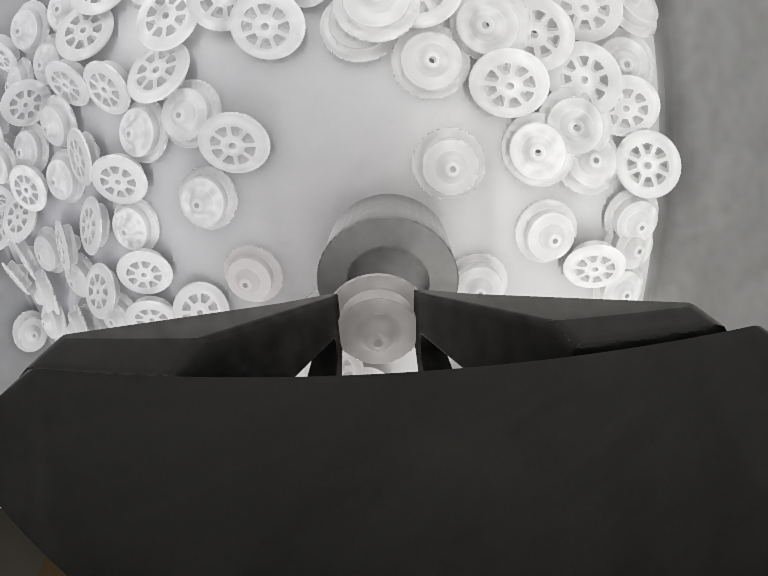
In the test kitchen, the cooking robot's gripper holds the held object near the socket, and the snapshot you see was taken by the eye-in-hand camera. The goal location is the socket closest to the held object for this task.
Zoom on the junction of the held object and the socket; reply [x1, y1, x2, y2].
[270, 150, 480, 360]
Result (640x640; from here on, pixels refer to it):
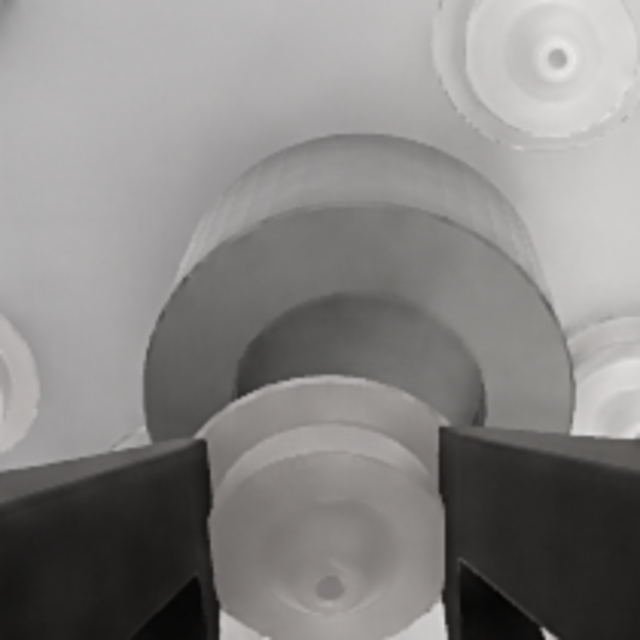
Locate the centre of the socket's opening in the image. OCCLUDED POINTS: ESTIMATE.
[357, 411]
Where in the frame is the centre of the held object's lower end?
[327, 511]
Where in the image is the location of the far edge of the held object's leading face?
[320, 635]
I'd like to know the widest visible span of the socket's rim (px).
257 px
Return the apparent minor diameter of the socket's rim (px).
225 px
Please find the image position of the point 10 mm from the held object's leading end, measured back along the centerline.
[329, 577]
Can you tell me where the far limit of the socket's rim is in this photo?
[350, 518]
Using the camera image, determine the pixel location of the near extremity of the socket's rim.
[365, 291]
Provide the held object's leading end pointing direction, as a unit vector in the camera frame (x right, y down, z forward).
[-0.03, -0.48, 0.88]
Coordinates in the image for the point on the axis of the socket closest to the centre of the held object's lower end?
[351, 566]
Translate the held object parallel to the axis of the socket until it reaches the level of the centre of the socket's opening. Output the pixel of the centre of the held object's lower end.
[338, 363]
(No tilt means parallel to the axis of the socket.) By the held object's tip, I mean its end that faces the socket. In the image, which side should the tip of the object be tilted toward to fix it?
Right
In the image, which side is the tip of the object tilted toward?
Left
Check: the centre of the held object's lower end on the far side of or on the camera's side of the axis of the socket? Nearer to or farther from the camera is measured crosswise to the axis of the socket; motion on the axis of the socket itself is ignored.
Camera's side
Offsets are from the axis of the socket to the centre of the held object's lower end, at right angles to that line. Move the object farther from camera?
Yes
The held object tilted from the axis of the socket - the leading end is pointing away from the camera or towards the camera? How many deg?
Away, 1°
